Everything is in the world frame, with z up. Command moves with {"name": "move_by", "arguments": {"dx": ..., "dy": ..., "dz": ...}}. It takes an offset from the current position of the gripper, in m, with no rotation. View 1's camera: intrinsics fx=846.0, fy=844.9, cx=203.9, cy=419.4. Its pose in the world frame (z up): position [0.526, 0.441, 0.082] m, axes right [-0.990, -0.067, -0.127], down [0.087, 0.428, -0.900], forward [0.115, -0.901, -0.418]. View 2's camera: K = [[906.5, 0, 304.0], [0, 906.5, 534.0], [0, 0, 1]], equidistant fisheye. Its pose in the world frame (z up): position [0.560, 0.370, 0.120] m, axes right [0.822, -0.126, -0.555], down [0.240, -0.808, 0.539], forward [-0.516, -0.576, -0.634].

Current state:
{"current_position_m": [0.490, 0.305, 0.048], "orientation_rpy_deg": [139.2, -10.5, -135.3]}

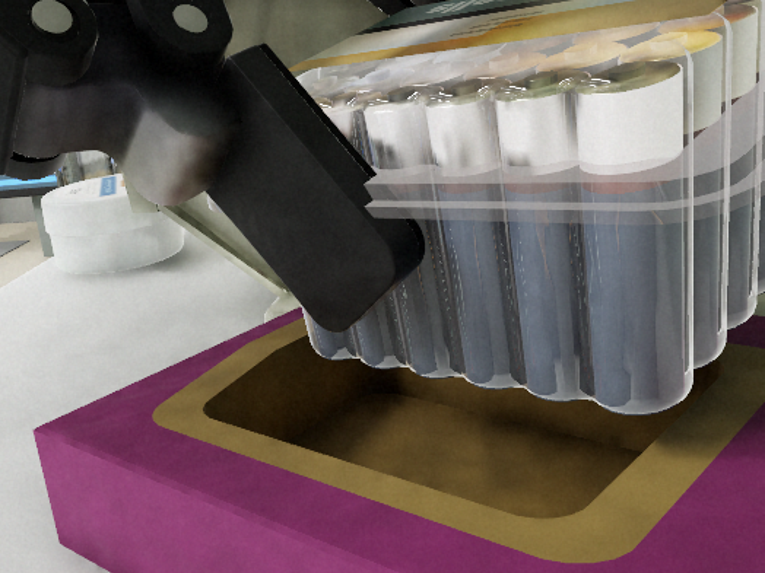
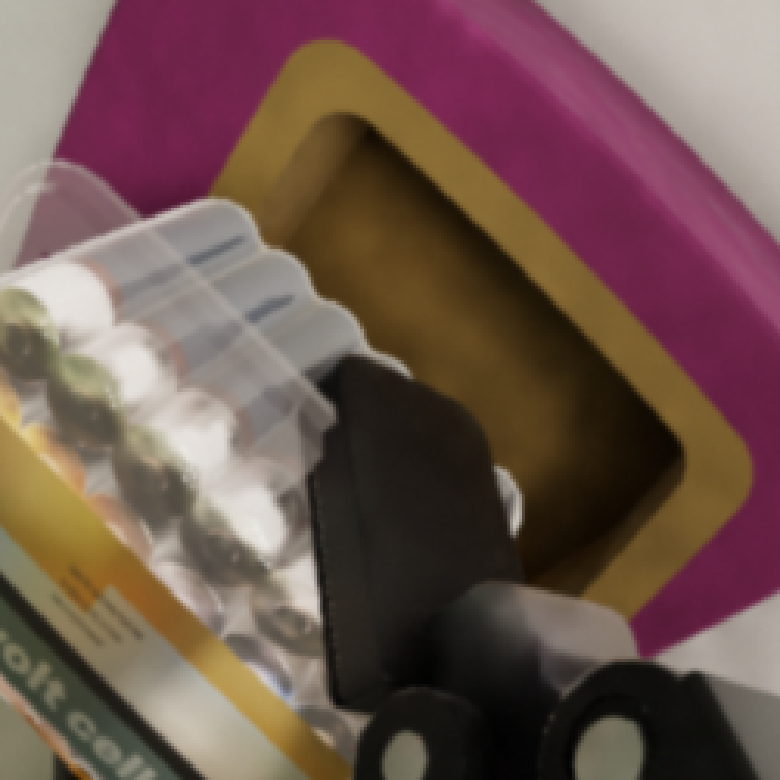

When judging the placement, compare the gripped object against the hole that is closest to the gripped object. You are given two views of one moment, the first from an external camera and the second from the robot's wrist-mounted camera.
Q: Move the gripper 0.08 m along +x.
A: {"name": "move_by", "arguments": {"dx": 0.080, "dy": 0.000, "dz": 0.000}}
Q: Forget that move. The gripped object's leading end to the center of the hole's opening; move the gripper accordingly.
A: {"name": "move_by", "arguments": {"dx": 0.016, "dy": 0.006, "dz": -0.011}}
